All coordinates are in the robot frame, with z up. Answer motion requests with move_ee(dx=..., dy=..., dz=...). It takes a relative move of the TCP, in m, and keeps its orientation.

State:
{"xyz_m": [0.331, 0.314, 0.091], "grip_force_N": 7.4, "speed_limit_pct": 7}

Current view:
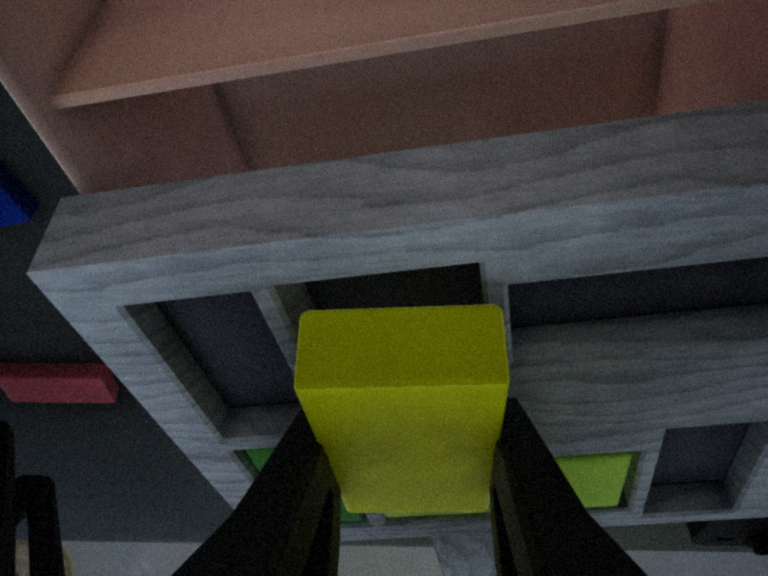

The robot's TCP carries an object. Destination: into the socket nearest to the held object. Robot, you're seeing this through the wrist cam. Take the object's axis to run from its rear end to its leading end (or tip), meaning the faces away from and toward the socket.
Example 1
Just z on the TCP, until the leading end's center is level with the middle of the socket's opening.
move_ee(dx=0.000, dy=0.000, dz=-0.003)

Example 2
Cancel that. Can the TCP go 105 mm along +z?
move_ee(dx=0.000, dy=0.000, dz=0.105)
